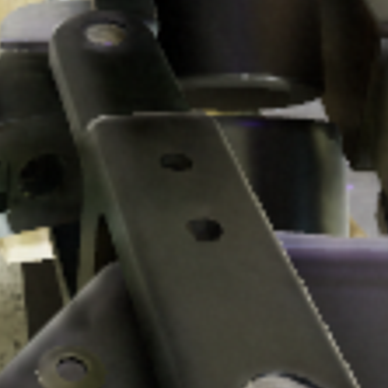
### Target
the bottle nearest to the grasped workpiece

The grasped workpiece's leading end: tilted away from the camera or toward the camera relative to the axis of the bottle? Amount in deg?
Toward, 4°
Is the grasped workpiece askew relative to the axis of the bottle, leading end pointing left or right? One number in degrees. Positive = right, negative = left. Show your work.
Leading end at (229,124)
10 mm back along its center line: (231,199)
If it were straight, that would be at (231,198)
The difference has a component of 0.8 px left
At about 7.6 px/mm, that's 0.8 / 7.6 = 0.1 mm
Its tail end leans asin(0.1 / 10) = 1° that way, so its leading end points right
Answer: 1
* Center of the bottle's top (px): (229,96)
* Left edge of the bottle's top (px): (136,97)
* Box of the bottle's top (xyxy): [138, 78, 324, 112]
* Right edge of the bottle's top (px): (326,96)
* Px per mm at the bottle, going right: 7.6
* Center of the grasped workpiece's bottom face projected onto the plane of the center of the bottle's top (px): (228,102)
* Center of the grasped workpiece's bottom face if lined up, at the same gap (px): (230,118)
